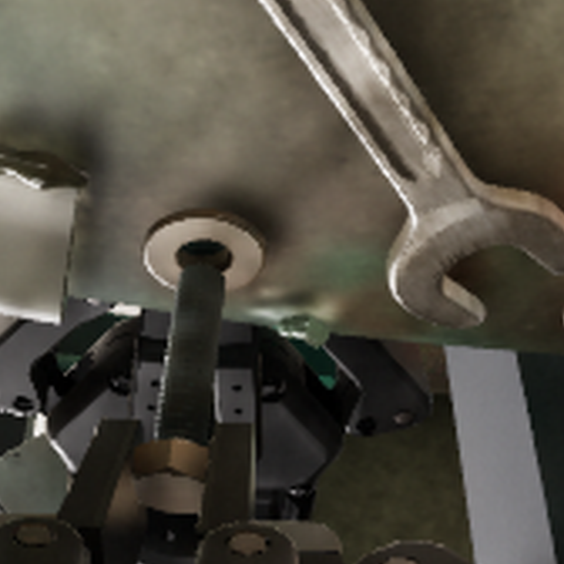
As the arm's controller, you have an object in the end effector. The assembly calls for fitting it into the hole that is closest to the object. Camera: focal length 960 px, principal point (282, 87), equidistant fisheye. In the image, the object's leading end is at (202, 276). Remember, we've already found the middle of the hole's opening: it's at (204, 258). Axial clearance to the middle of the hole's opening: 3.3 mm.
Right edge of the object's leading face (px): (226, 279)
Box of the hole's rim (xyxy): [175, 238, 233, 276]
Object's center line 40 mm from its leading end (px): (178, 460)
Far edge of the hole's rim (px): (203, 276)
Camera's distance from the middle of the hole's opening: 18.4 cm
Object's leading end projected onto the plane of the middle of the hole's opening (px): (203, 263)
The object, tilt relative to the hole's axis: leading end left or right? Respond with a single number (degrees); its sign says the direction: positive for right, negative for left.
3
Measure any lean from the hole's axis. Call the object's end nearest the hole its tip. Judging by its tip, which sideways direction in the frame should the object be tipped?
Left
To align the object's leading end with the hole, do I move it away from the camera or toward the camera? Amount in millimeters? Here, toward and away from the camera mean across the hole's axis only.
Toward, 2 mm
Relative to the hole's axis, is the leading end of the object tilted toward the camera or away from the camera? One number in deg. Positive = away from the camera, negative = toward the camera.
0
